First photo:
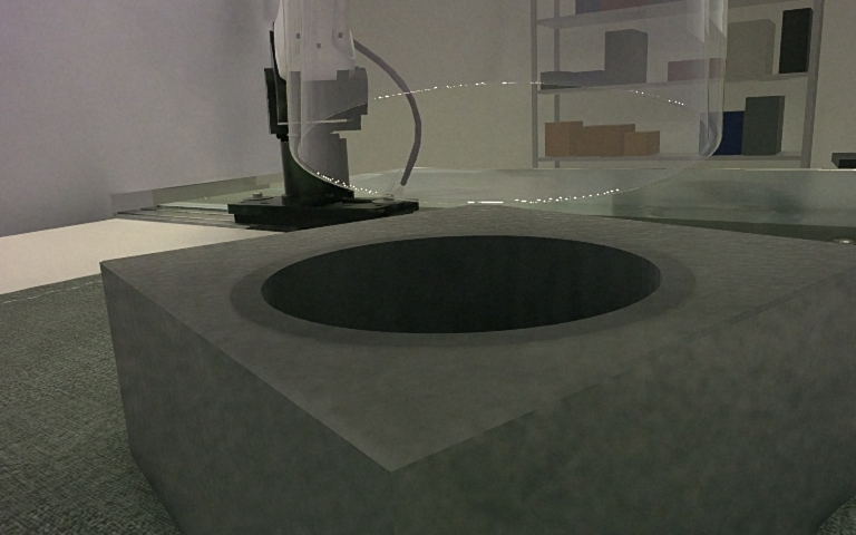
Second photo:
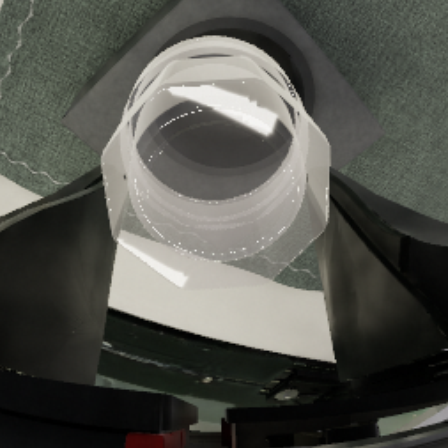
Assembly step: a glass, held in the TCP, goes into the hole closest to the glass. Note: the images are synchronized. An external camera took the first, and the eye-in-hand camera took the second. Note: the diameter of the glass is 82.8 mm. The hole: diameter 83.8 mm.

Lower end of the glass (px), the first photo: [498, 128]
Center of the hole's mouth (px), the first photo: [458, 270]
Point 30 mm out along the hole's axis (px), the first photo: [452, 130]
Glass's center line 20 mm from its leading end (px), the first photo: [497, 23]
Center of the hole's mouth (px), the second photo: [228, 103]
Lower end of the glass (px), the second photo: [213, 123]
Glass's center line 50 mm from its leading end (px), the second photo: [215, 153]
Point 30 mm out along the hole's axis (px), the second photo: [232, 129]
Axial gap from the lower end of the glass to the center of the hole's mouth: 30 mm
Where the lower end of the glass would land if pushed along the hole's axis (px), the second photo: [211, 98]
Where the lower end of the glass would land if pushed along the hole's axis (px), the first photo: [501, 272]
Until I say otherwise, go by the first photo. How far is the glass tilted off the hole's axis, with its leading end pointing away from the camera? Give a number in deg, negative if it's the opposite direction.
+14.7
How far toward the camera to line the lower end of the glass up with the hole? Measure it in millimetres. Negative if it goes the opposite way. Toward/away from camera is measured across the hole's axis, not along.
-3
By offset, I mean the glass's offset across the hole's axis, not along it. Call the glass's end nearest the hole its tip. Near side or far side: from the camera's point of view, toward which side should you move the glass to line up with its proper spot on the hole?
Far side
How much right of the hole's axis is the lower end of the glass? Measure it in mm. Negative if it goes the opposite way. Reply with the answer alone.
+9
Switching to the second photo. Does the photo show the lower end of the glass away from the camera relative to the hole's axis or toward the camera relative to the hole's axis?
Toward
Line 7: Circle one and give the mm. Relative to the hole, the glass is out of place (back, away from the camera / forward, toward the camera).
Forward, toward the camera, 4 mm
